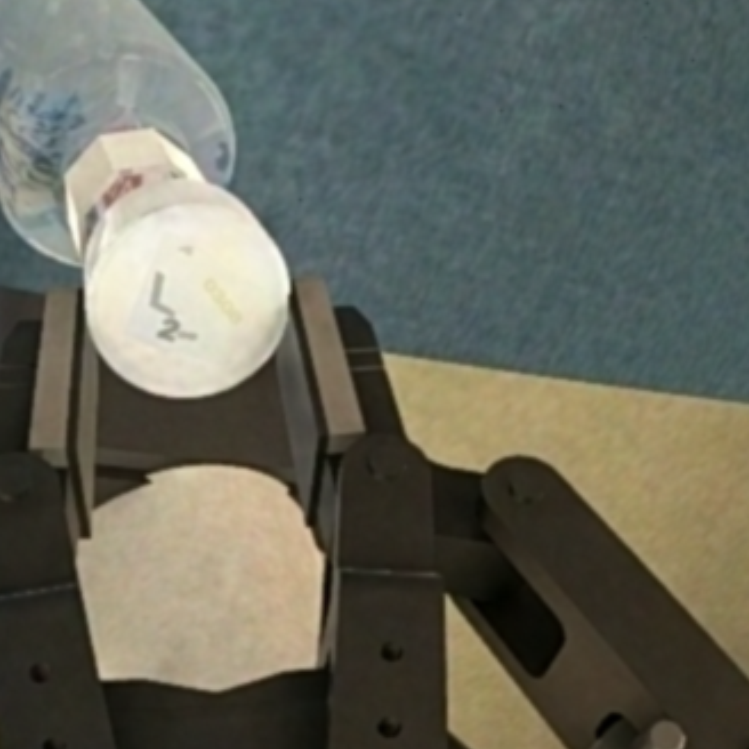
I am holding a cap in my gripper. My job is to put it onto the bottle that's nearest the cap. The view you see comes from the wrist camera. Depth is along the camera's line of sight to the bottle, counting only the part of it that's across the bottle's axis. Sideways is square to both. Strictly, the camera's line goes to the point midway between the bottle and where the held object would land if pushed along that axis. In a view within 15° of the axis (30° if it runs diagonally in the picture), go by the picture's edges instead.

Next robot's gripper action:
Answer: Swing the cap's back end 15° to the far side, pivoting on its leading end. Shift the cap 1.7 mm left and 4.5 mm to the near side. Then slide it straight on.
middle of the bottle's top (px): [148, 229]
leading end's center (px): [175, 266]
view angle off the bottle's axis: 30°
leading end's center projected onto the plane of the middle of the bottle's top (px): [165, 244]
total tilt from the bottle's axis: 15°
